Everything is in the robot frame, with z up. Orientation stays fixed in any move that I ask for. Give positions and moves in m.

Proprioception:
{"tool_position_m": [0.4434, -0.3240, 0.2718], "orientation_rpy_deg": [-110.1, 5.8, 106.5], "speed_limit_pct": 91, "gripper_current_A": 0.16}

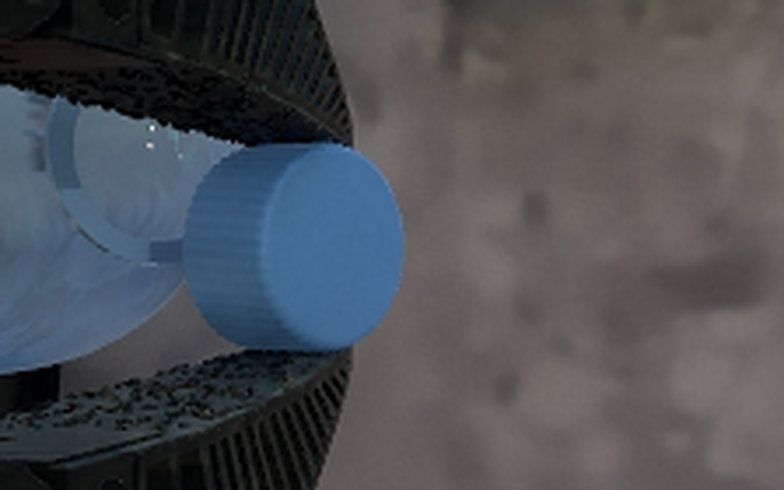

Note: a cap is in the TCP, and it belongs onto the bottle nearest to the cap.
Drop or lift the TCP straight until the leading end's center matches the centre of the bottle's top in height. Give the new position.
[0.4434, -0.3240, 0.2665]
